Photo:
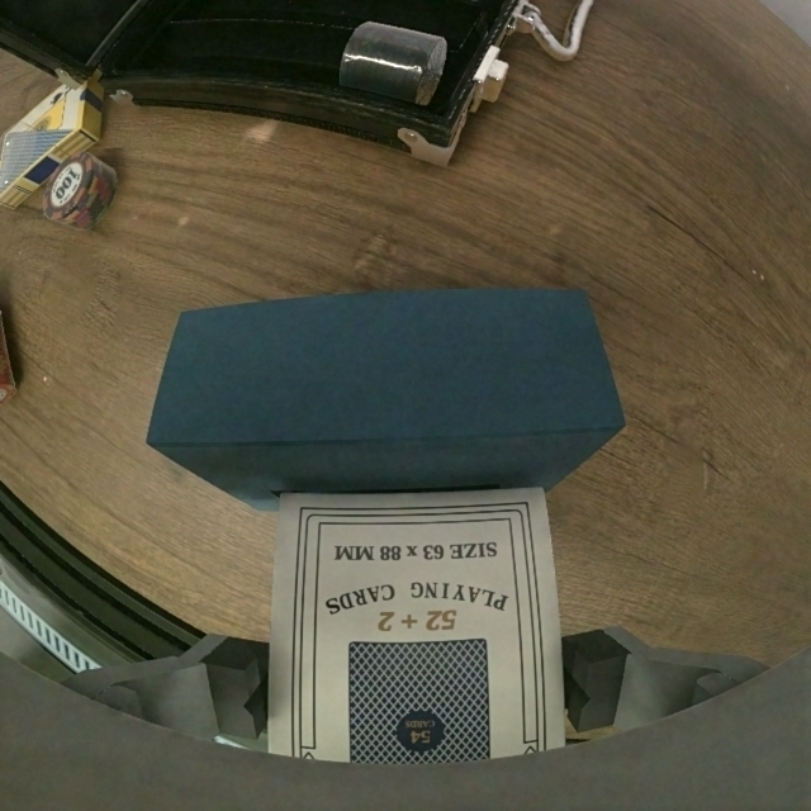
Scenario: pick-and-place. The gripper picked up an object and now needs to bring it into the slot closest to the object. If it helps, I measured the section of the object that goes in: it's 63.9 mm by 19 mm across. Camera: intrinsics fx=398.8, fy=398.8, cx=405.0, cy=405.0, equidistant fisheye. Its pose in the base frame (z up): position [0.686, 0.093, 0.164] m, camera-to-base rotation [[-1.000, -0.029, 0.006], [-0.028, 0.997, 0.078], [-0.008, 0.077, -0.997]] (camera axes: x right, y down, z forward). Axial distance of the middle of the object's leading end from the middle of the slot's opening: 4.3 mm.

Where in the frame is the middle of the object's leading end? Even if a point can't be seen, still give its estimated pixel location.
(412, 503)
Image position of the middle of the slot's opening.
(393, 498)
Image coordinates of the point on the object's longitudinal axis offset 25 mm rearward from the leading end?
(414, 601)
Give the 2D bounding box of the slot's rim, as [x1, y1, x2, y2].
[268, 482, 517, 506]
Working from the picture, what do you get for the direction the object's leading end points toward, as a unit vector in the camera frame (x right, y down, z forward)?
[-0.01, -0.85, 0.53]
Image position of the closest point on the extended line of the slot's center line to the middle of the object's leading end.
(393, 512)
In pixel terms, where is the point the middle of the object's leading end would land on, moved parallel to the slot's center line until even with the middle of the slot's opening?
(411, 487)
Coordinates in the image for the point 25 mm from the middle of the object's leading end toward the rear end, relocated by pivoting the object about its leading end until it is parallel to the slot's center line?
(416, 602)
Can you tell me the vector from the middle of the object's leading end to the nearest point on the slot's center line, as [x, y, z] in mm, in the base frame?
[5.0, 6.5, -10.5]
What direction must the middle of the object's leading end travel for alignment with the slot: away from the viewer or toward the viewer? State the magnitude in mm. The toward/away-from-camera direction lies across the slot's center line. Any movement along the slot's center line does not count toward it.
12.3 mm away
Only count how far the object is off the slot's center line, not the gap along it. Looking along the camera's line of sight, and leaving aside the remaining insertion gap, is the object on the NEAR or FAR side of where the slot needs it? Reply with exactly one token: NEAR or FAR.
NEAR
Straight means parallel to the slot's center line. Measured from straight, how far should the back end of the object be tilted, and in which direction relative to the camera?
6°, away from the camera
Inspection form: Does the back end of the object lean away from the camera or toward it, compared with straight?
The back end leans 6° toward the camera.
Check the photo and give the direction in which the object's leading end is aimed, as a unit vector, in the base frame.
[0.04, -0.80, -0.59]
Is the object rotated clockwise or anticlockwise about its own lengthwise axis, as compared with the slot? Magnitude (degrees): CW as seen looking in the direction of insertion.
1° clockwise
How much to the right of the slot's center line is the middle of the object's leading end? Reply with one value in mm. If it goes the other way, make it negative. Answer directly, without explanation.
5.1
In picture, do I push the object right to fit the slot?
No
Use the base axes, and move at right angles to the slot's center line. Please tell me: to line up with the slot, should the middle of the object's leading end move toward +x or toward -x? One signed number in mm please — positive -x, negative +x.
-5.0
